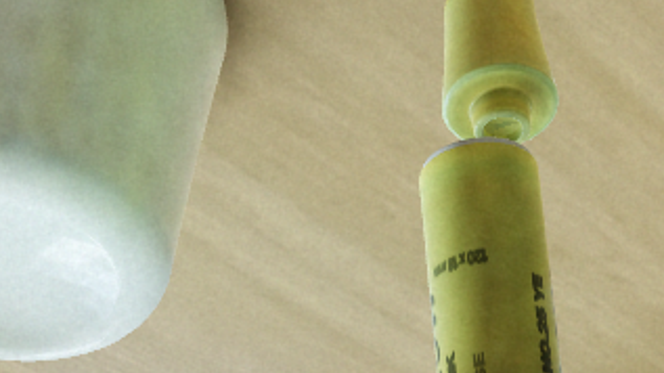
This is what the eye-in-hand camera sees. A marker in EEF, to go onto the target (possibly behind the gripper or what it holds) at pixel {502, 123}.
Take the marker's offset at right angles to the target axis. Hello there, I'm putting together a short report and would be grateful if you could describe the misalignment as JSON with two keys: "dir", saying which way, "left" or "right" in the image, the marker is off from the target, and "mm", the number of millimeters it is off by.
{"dir": "left", "mm": 4.5}
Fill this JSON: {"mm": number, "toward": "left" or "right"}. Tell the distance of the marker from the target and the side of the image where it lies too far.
{"mm": 4.5, "toward": "left"}
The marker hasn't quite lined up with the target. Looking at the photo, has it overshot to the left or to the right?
It has overshot to the left.
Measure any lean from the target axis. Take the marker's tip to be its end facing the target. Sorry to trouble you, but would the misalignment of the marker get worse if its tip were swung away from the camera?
No
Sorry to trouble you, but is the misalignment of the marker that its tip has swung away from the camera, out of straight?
No
